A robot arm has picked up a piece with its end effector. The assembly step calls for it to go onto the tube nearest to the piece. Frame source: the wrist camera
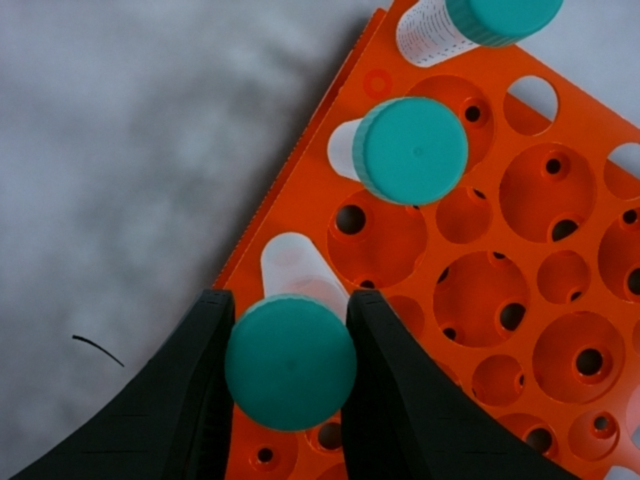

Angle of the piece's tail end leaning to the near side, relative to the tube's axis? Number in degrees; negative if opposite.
11

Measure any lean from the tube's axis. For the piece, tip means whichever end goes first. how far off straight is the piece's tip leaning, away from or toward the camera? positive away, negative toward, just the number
+11°

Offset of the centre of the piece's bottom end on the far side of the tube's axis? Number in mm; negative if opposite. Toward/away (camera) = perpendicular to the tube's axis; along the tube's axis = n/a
0.7

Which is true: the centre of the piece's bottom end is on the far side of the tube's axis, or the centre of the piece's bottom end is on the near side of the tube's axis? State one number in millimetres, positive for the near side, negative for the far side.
-0.7
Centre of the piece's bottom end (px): (289, 357)
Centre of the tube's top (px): (311, 318)
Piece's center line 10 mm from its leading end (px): (291, 365)
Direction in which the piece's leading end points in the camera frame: [-0.08, 0.05, 1.00]
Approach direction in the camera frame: [-0.11, -0.14, 0.98]
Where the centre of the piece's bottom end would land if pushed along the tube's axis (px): (283, 330)
